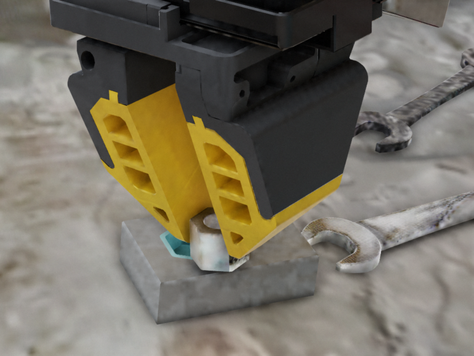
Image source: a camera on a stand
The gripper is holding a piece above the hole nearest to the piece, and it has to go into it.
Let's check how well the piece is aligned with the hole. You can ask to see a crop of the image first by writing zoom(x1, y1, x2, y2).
zoom(130, 136, 350, 356)
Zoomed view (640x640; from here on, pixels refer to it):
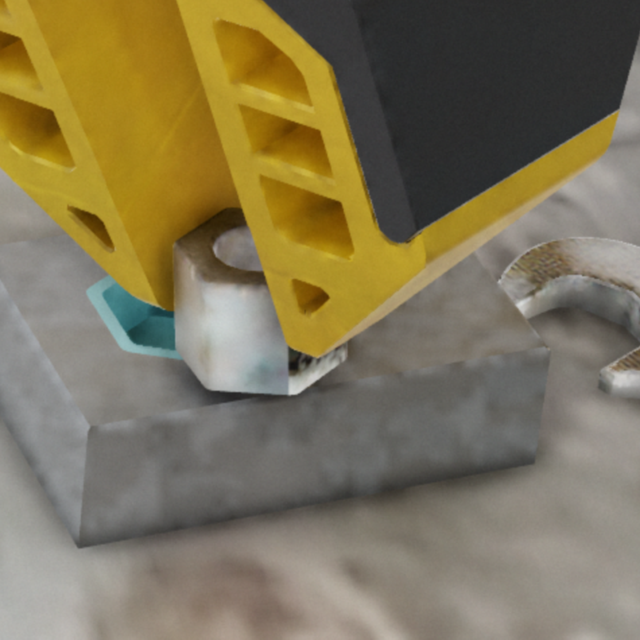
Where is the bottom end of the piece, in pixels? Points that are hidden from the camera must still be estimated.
(261, 352)
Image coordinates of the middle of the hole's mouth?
(190, 306)
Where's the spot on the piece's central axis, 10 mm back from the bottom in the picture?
(260, 276)
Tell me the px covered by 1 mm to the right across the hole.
8.6
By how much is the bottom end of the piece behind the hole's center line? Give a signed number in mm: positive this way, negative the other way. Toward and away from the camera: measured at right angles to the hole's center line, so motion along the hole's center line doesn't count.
-12
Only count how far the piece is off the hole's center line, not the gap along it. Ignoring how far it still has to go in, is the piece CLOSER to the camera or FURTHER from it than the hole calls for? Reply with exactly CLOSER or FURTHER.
CLOSER
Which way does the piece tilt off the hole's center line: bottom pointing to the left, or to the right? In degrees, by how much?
right, 6°
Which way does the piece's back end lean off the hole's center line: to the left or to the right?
left
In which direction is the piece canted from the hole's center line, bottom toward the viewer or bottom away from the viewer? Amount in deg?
toward, 3°
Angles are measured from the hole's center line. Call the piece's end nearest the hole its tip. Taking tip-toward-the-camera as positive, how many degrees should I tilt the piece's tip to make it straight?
-3 degrees
